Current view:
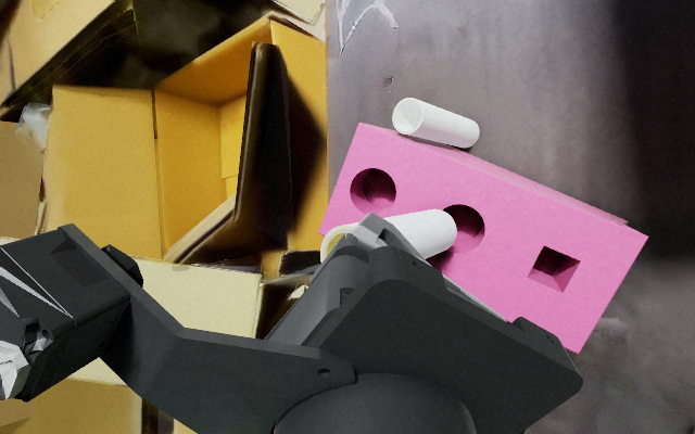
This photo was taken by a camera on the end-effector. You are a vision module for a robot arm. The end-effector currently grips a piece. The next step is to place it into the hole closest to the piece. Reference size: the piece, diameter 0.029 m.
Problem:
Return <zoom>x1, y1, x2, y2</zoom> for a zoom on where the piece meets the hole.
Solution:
<zoom>380, 160, 540, 320</zoom>
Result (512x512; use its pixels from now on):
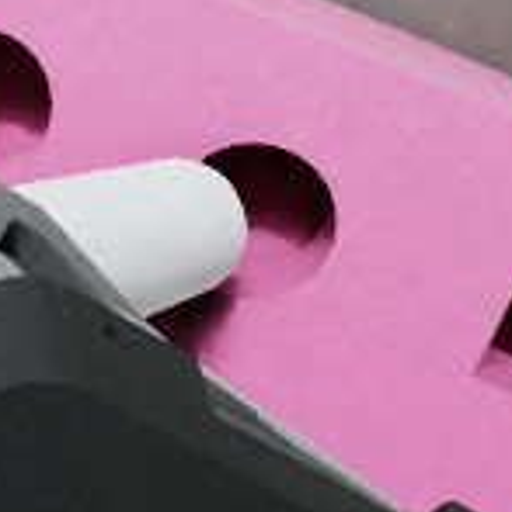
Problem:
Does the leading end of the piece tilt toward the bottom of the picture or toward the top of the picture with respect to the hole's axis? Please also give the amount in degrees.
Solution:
3° down
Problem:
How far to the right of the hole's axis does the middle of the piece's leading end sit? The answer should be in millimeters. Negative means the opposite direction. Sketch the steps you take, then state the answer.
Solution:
Leading end at [178, 227], hole at [252, 221]
Gap along the axis ≈ 11.3 mm
Pushed straight in, it lands at [182, 217]
Its miss has a component of 70.5 px to the left
Scale that way ≈ 4.77 px/mm
Offset = 70.5 / 4.77 = 14.8 mm
Final answer: -14.8
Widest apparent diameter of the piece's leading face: 139 px
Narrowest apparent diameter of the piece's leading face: 130 px
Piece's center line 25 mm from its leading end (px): [130, 241]
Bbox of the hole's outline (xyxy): [171, 142, 336, 298]
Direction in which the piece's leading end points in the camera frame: [0.54, -0.08, 0.84]
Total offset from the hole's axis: 14.8 mm
